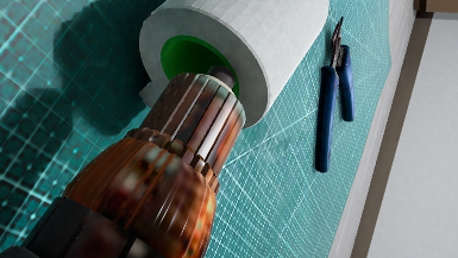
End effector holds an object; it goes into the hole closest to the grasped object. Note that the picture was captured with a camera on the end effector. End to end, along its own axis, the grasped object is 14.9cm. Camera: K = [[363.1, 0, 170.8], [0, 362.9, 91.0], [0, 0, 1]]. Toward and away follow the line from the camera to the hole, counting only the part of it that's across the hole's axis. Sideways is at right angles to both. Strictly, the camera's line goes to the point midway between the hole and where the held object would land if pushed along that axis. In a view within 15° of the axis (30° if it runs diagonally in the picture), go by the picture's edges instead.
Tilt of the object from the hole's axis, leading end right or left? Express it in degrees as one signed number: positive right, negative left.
-8
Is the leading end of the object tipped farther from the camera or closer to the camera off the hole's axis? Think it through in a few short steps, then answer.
Leading end at (223, 74)
30 mm back along its center line: (159, 180)
If it were straight, that would be at (147, 164)
The difference has a component of 5.0 px farther from the camera
At about 1.96 px/mm, that's 5.0 / 1.96 = 2.6 mm
Its rear end leans asin(2.6 / 30) = 5° that way, so its leading end points closer to the camera
So: Closer
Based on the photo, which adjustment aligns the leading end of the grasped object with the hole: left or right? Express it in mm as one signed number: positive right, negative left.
-4.7
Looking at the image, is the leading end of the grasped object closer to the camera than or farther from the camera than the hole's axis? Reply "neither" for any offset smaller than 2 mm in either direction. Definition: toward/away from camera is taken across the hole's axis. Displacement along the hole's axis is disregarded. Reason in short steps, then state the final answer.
Leading end at (223, 74), hole at (197, 74)
Gap along the axis ≈ 1.2 mm
Pushed straight in, it lands at (225, 71)
Its miss has a component of 20.9 px closer to the camera
Scale that way ≈ 2.56 px/mm
Offset = 20.9 / 2.56 = 8.2 mm
So: Closer
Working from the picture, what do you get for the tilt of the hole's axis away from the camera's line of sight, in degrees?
52 degrees
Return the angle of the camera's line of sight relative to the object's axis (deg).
55 degrees
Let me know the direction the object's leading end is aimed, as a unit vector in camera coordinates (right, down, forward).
[0.49, -0.73, 0.48]
